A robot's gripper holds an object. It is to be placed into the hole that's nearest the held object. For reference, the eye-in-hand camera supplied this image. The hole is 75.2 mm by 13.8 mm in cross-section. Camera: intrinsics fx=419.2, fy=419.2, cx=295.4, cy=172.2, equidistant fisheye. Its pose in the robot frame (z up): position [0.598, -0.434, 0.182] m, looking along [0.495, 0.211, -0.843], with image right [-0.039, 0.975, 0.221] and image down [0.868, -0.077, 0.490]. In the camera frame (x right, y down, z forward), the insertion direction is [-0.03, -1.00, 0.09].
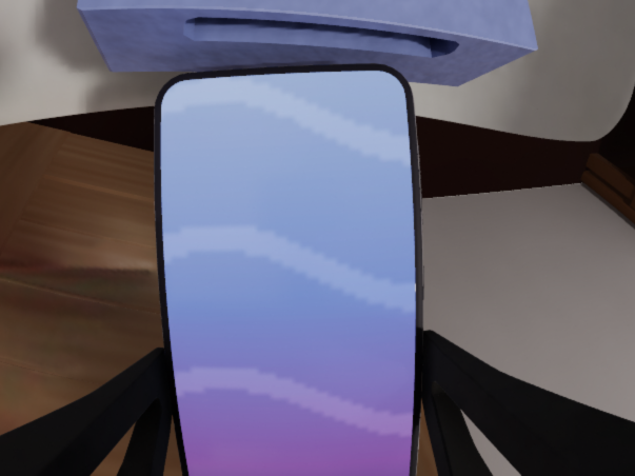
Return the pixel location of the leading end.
(282, 67)
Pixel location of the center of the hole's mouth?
(332, 36)
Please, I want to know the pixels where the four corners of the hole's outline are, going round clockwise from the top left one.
(183, 16), (465, 43), (439, 58), (183, 40)
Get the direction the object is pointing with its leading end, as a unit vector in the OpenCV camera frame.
[-0.04, -1.00, 0.08]
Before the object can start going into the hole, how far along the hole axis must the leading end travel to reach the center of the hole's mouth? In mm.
5.5 mm
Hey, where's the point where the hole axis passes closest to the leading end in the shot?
(333, 56)
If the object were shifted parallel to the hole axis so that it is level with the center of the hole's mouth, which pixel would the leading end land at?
(281, 48)
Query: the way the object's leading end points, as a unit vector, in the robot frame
[-0.82, 0.06, -0.56]
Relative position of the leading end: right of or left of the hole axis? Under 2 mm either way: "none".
Left
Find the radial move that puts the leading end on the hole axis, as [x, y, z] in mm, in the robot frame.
[-5.1, 11.5, 8.6]
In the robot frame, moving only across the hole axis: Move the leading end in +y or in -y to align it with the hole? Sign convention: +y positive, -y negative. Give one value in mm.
11.5
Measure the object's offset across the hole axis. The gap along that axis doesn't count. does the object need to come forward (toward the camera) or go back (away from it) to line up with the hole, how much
forward, 6.9 mm
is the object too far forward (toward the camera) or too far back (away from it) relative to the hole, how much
too far back, 6.9 mm
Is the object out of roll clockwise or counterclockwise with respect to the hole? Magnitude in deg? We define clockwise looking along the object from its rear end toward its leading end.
Counterclockwise, 15 degrees
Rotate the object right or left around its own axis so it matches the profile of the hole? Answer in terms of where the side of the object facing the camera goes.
Right
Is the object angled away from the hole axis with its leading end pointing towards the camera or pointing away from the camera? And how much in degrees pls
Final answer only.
0 degrees
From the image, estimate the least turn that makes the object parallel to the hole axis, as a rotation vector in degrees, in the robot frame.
[0, 0, 0]
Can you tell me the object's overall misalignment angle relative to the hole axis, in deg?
0 degrees
